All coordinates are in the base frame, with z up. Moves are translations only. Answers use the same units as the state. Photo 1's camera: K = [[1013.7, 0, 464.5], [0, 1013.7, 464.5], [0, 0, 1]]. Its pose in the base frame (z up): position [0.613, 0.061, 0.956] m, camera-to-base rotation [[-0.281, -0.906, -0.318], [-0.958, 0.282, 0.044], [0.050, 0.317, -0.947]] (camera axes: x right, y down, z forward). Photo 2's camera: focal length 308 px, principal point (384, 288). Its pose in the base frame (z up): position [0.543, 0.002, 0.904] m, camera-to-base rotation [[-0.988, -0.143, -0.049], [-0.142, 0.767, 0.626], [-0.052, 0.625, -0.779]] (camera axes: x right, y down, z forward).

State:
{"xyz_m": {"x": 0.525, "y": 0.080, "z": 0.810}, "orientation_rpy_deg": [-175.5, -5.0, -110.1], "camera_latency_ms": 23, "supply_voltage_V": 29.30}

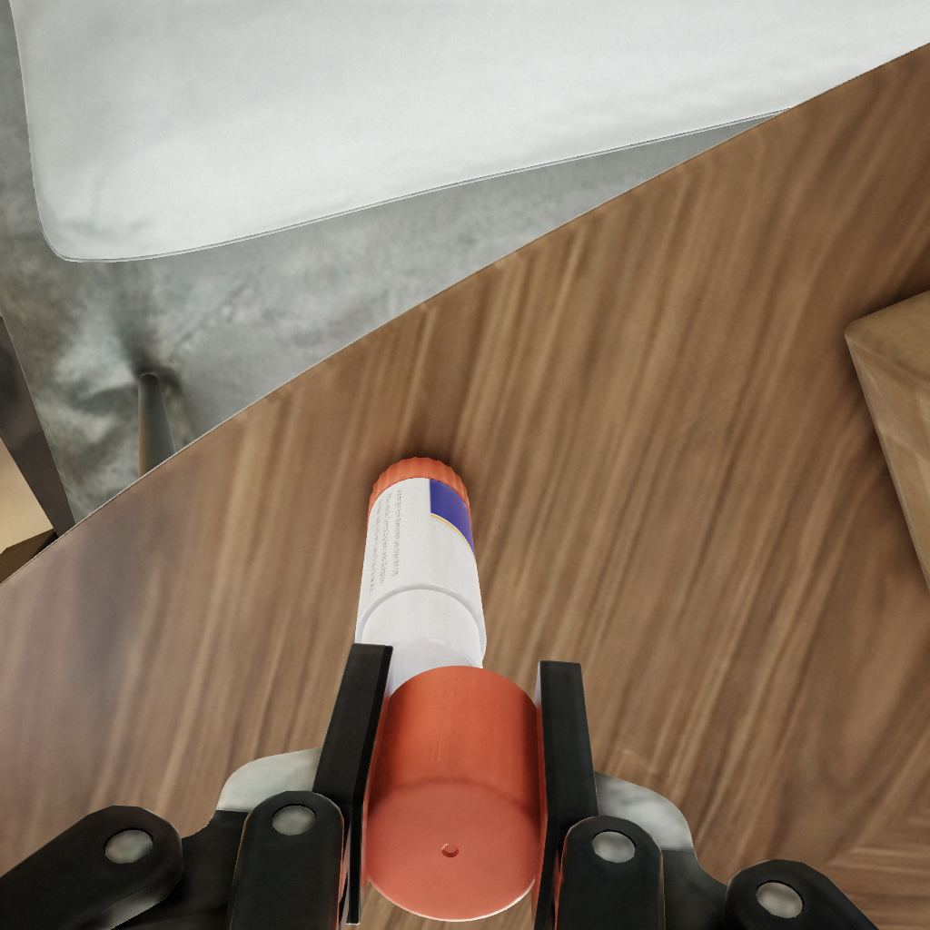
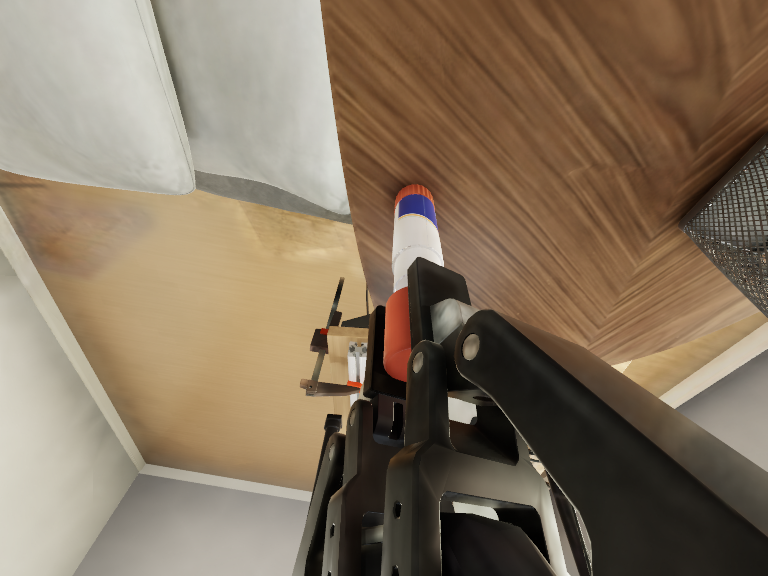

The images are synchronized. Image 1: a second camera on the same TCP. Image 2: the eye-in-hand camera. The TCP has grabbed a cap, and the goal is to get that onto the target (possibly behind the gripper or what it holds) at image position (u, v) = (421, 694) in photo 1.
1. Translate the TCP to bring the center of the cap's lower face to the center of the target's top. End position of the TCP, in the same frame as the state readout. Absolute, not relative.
{"x": 0.523, "y": 0.087, "z": 0.791}
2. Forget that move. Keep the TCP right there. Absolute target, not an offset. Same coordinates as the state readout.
{"x": 0.525, "y": 0.080, "z": 0.810}
